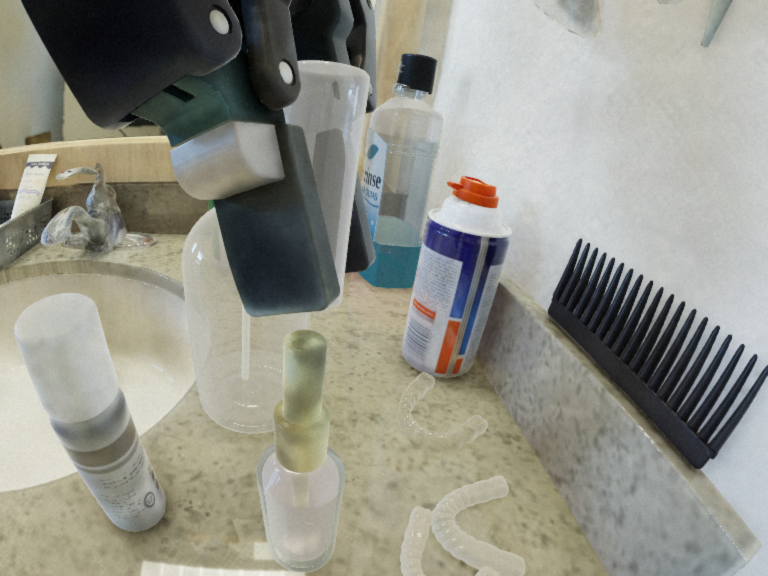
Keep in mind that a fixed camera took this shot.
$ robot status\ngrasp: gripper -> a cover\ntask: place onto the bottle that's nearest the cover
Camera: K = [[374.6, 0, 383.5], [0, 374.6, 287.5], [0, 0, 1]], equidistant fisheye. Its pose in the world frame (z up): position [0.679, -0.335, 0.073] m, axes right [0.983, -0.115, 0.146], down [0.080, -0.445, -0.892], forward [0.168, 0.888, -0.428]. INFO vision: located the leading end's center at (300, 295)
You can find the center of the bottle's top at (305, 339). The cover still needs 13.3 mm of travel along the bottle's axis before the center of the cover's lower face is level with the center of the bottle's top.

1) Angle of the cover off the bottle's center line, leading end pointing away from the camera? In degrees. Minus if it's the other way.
-4
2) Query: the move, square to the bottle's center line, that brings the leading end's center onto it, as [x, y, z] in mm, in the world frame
[1.9, 0.0, 0.0]
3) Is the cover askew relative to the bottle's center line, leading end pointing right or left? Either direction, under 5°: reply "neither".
neither
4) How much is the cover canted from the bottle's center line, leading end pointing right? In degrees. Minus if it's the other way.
0
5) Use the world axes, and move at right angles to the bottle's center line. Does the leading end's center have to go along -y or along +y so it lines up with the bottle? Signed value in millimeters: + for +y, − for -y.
0.0
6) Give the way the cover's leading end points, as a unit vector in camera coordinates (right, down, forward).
[-0.14, 0.92, 0.37]
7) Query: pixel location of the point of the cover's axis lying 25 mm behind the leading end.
(307, 194)
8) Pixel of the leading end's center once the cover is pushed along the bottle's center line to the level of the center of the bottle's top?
(298, 339)
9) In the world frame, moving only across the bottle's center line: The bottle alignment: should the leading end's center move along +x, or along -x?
+x
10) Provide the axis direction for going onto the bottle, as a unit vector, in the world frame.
[0.00, 0.00, -1.00]
